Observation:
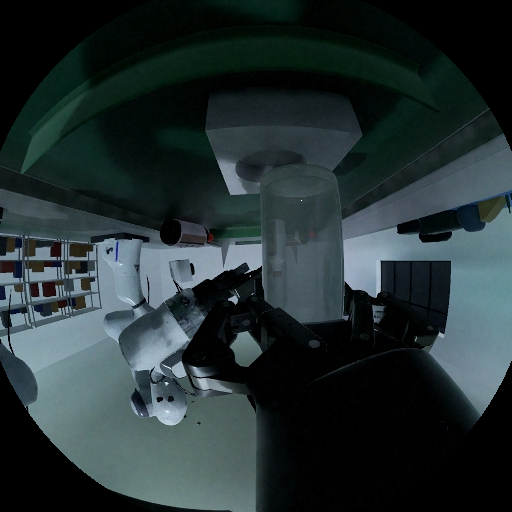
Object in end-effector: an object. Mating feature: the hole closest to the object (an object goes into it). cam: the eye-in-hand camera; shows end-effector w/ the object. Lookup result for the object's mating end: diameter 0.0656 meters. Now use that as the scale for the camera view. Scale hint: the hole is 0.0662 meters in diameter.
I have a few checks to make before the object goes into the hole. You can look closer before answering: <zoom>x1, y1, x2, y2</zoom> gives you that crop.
<zoom>150, 110, 390, 350</zoom>
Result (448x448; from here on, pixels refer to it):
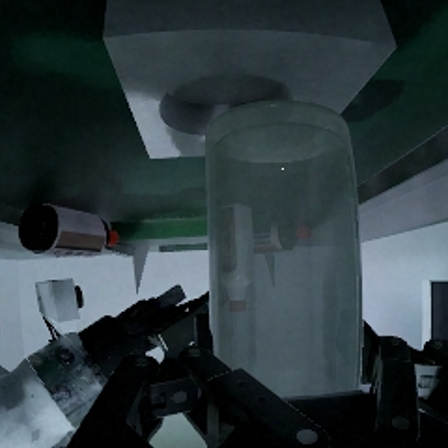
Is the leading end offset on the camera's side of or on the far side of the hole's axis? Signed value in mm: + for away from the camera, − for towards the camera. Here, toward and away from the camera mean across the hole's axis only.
-4.1
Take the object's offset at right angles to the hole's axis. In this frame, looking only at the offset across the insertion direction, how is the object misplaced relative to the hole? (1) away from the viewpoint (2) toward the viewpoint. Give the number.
2
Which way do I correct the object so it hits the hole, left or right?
left
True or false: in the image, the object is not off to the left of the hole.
True
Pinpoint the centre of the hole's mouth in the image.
(227, 110)
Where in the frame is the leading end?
(275, 130)
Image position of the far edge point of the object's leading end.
(274, 154)
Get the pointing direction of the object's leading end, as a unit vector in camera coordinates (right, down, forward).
[-0.03, -1.00, 0.02]
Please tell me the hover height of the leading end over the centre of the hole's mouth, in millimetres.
14.6 mm
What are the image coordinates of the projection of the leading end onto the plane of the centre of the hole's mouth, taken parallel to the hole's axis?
(272, 103)
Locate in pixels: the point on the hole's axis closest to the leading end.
(229, 137)
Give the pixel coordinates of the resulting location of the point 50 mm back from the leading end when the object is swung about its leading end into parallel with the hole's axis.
(285, 237)
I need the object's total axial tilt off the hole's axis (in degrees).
1°
